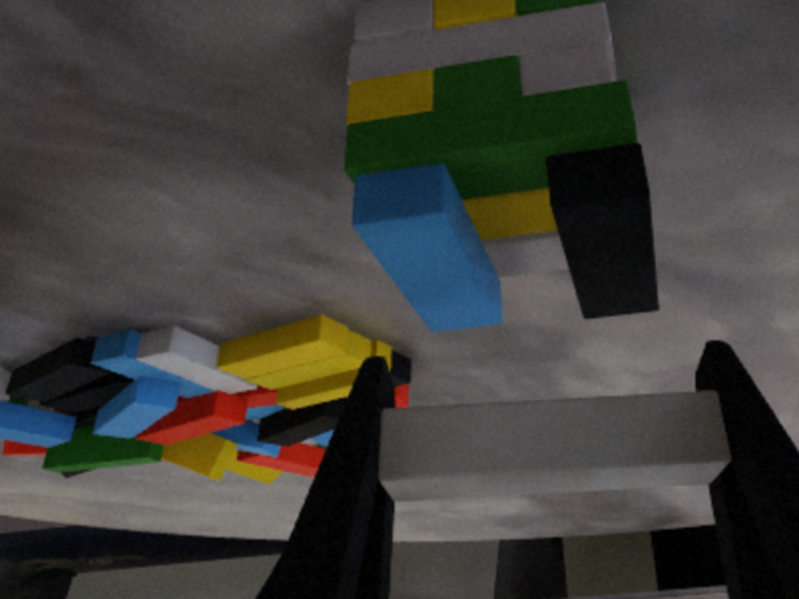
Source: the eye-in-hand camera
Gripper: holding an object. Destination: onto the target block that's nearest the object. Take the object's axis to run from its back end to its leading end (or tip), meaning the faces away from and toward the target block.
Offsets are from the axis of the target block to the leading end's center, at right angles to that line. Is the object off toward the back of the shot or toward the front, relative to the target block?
Toward the front

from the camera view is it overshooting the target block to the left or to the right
to the right

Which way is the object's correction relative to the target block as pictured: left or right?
Left
